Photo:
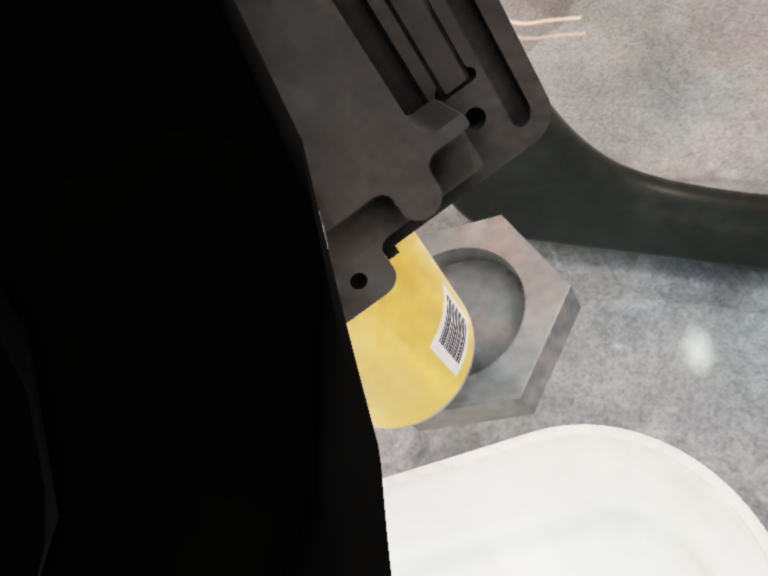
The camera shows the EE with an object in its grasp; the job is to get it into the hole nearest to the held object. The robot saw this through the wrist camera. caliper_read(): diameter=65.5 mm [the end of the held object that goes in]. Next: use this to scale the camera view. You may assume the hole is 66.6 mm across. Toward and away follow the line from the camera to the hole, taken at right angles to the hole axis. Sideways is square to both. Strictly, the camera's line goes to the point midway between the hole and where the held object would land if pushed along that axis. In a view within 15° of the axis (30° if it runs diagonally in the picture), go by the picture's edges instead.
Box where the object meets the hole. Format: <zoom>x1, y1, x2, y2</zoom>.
<zoom>210, 110, 660, 560</zoom>
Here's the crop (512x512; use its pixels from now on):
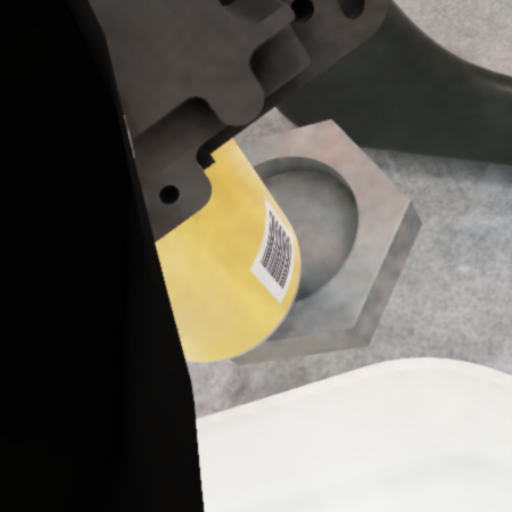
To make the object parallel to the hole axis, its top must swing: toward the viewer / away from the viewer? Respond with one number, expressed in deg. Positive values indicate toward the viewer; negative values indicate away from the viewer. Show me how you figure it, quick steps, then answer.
Bottom at (212, 273)
30 mm back along its center line: (180, 241)
If it were straight, that would be at (174, 237)
The difference has a component of 7.0 px toward the viewer
At about 2.4 px/mm, that's 7.0 / 2.4 = 2.9 mm
Its top leans asin(2.9 / 30) = 6° that way, so its bottom points away from the viewer
Answer: -6
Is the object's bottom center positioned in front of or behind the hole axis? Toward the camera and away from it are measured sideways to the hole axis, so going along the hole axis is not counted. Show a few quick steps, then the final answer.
Bottom at (212, 273), hole at (276, 228)
Gap along the axis ≈ 28.6 mm
Pushed straight in, it lands at (243, 302)
Its miss has a component of 31.7 px toward the viewer
Scale that way ≈ 2.15 px/mm
Offset = 31.7 / 2.15 = 14.7 mm
Answer: in front
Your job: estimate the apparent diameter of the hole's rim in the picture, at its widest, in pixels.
168 px
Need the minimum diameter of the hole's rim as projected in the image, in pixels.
139 px
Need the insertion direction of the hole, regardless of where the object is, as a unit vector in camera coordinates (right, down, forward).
[0.44, 0.46, 0.77]
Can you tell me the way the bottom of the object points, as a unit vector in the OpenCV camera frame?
[0.37, 0.42, 0.83]
